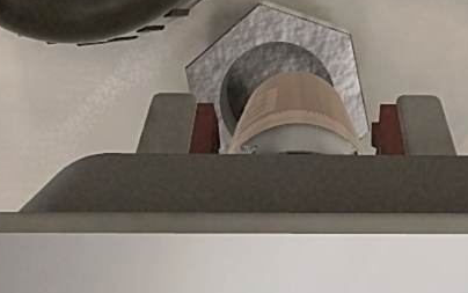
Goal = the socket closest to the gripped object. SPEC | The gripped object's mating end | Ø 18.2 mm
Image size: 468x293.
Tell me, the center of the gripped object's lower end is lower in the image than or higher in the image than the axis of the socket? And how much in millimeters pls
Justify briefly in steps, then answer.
Leading end at (295, 123), socket at (277, 99)
Gap along the axis ≈ 9.2 mm
Pushed straight in, it lands at (295, 116)
Its miss has a component of 17.0 px down in the image
Scale that way ≈ 5.6 px/mm
Offset = 17.0 / 5.6 = 3.0 mm
Answer: 3.0 mm lower
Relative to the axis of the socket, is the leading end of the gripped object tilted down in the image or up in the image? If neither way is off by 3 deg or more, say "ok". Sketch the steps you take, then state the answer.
Leading end at (295, 123)
20 mm back along its center line: (295, 144)
If it were straight, that would be at (294, 141)
The difference has a component of 2.8 px down in the image
At about 6.74 px/mm, that's 2.8 / 6.74 = 0.4 mm
Its rear end leans asin(0.4 / 20) = 1° that way, so its leading end points up in the image
Answer: ok
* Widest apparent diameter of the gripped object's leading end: 107 px
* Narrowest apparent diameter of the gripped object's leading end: 104 px
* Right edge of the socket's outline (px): (335, 99)
